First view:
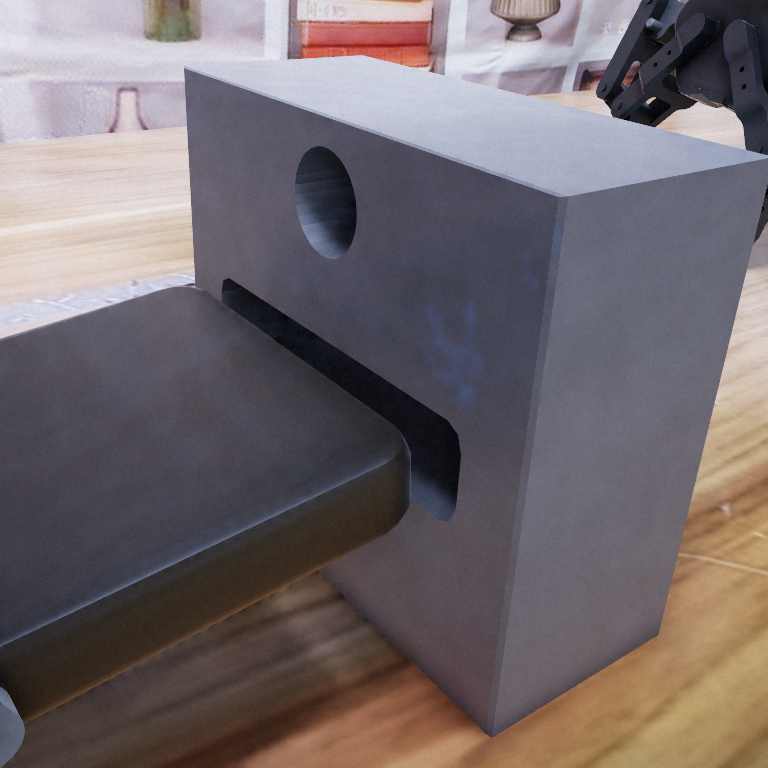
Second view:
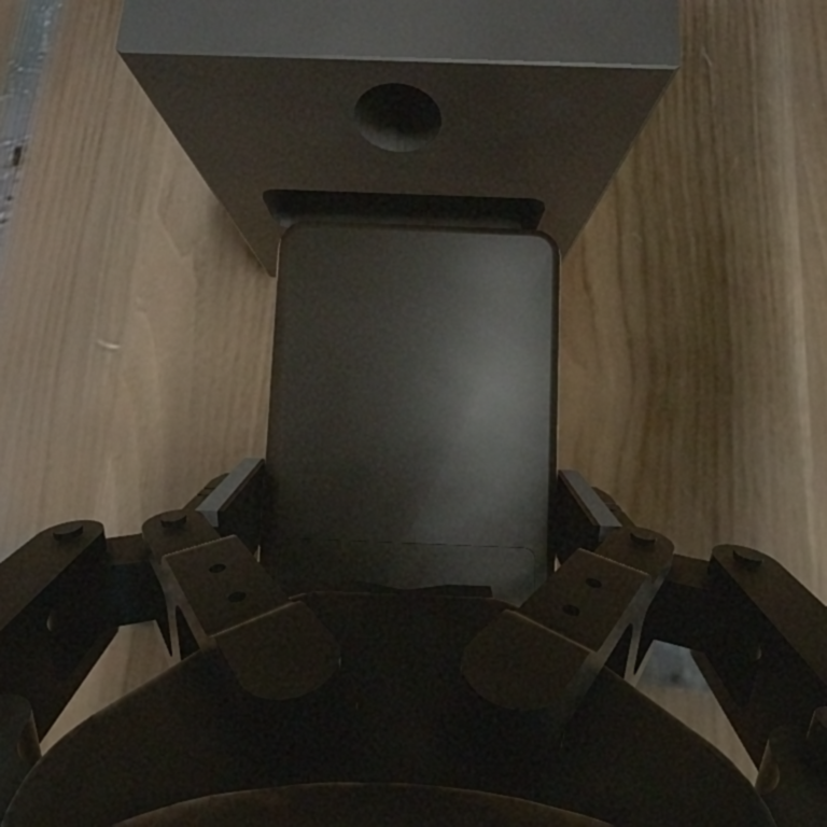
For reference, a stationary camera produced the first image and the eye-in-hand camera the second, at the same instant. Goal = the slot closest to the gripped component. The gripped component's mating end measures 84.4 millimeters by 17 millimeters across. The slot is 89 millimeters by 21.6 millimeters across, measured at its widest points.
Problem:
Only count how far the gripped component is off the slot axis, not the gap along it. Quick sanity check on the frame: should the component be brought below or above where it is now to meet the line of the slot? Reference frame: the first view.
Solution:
Below

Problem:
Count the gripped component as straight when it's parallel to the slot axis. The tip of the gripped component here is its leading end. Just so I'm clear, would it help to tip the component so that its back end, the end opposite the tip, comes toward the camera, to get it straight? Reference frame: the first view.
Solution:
Yes

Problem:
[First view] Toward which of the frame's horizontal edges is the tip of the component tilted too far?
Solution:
Toward the top edge

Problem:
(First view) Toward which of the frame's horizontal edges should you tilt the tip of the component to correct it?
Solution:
Toward the bottom edge

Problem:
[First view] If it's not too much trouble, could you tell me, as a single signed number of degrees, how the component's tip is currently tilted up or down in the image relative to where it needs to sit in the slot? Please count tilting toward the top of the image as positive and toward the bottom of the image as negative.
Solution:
+5°

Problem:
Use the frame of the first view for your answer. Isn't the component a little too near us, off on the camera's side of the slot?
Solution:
Yes

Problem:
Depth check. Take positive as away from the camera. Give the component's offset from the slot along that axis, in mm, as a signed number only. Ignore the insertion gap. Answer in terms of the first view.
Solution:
-8.6

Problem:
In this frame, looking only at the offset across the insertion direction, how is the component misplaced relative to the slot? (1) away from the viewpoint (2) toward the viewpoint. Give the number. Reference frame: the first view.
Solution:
2
